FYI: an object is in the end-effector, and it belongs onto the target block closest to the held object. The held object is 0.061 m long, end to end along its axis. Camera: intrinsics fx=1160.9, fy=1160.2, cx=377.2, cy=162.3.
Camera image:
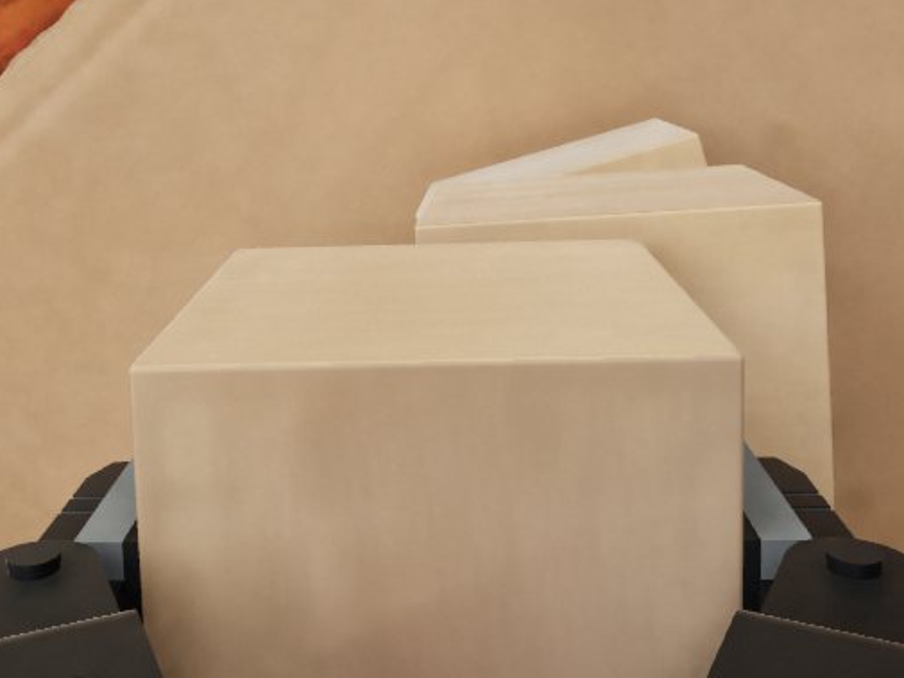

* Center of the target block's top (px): (626, 405)
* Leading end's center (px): (440, 432)
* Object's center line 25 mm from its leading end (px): (440, 499)
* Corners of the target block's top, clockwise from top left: (411, 223), (826, 198), (843, 590), (438, 599)
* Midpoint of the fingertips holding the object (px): (440, 499)
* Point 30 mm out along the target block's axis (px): (650, 477)
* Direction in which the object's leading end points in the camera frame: [0.05, -0.12, 0.99]
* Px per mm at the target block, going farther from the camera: 6.5
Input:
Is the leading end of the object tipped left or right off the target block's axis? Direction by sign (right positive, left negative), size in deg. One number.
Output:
-3
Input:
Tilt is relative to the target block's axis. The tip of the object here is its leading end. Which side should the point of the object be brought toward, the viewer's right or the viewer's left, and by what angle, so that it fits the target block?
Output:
The viewer's right, 3°
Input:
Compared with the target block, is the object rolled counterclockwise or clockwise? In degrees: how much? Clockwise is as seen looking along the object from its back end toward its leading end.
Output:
2° clockwise
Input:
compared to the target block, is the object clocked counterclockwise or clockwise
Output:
clockwise
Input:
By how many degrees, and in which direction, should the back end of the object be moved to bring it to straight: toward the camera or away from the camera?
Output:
2°, toward the camera
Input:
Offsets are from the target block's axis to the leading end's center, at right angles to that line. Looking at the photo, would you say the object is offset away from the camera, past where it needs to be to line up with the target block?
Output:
Yes
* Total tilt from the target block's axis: 3°
